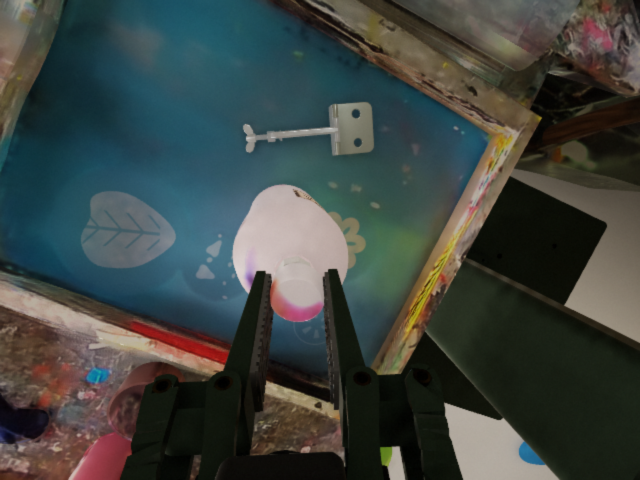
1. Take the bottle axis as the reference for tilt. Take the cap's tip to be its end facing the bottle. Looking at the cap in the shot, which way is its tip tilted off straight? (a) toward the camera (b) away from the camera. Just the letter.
a
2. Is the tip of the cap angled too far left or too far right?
Too far right
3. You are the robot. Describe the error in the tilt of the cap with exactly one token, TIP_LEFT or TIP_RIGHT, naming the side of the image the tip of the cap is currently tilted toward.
TIP_RIGHT
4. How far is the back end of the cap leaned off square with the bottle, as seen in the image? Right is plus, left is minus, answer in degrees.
-7°
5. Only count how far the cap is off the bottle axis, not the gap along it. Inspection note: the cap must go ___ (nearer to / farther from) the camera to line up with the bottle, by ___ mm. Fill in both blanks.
Farther from, 2.1 mm
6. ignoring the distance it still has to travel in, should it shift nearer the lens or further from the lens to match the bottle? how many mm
further from the lens, 2.1 mm
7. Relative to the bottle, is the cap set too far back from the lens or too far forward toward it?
Too far forward toward the lens, 2.1 mm.
